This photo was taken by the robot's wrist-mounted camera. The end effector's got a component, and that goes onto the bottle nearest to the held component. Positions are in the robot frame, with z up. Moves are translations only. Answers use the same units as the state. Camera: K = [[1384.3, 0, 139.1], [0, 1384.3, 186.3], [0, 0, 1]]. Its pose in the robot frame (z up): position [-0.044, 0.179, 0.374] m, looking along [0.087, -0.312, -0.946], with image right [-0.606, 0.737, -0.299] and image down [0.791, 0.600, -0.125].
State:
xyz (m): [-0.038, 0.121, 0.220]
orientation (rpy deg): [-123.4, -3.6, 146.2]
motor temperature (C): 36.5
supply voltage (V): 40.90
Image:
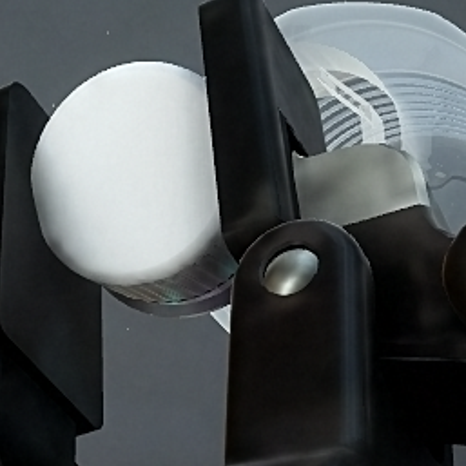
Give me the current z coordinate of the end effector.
0.220 m

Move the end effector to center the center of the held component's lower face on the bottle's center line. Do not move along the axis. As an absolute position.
[-0.052, 0.123, 0.220]

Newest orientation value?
[-123.4, -3.6, 146.2]
